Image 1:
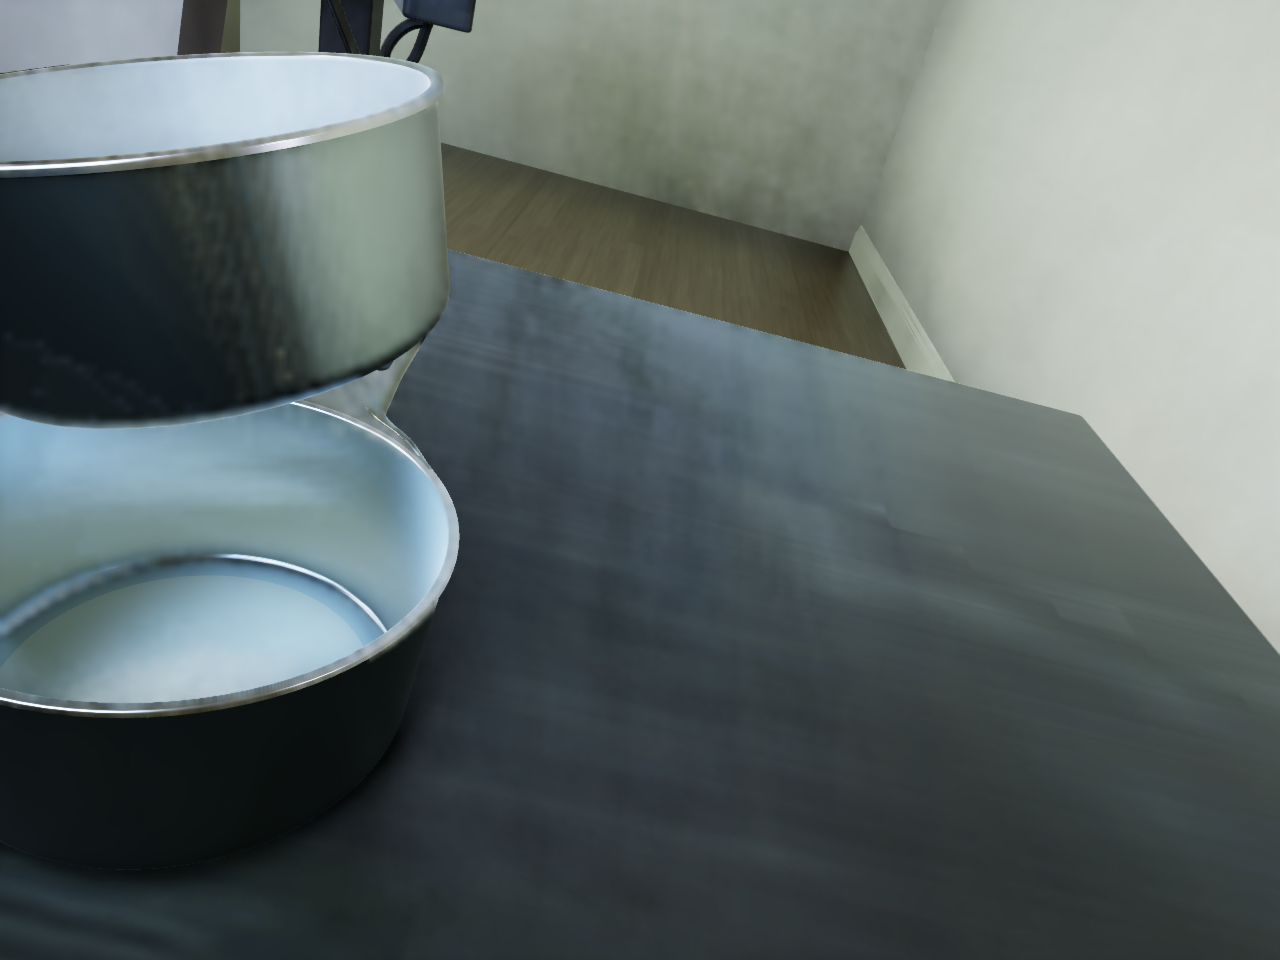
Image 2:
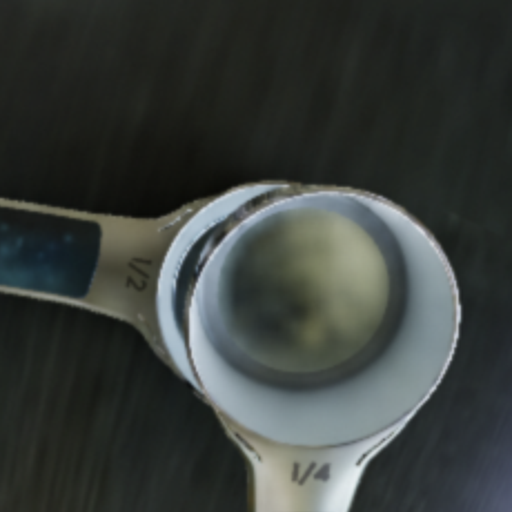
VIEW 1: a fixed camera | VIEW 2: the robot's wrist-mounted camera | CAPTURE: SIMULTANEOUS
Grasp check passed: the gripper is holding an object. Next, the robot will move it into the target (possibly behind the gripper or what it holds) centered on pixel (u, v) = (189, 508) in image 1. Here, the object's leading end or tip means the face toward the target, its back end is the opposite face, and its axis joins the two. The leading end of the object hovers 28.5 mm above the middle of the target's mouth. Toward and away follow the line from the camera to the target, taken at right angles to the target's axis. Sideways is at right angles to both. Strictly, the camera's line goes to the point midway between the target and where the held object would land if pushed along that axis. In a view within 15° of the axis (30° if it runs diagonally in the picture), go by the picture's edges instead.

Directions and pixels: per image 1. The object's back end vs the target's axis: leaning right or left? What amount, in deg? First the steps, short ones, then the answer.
Leading end at [226, 324]
20 mm back along its center line: [174, 151]
If it were straight, that would be at [226, 155]
The difference has a component of 52.3 px left
At about 10.4 px/mm, that's 52.3 / 10.4 = 5.0 mm
Its back end leans asin(5.0 / 20) = 14° that way, so its leading end points right
=> Left, 14°
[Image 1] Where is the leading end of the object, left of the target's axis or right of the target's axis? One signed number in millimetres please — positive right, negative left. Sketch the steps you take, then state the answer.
Leading end at [226, 324], target at [189, 508]
Gap along the axis ≈ 28.5 mm
Pushed straight in, it lands at [225, 516]
Its miss has a component of 36.1 px right
Scale that way ≈ 8.17 px/mm
Offset = 36.1 / 8.17 = 4.4 mm
=> 4.4
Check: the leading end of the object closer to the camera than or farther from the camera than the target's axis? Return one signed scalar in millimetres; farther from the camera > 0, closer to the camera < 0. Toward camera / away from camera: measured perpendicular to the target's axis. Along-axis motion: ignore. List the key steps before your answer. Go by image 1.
Leading end at [226, 324], target at [189, 508]
Gap along the axis ≈ 28.5 mm
Pushed straight in, it lands at [225, 516]
Its miss has a component of 8.4 px closer to the camera
Scale that way ≈ 4.26 px/mm
Offset = 8.4 / 4.26 = 2.0 mm
=> -2.0
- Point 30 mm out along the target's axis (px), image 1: [184, 303]
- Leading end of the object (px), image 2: [304, 292]
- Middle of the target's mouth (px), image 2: [279, 304]
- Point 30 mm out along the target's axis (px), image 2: [300, 312]
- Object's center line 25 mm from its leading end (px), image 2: [327, 328]
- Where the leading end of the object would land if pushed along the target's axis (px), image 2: [283, 288]
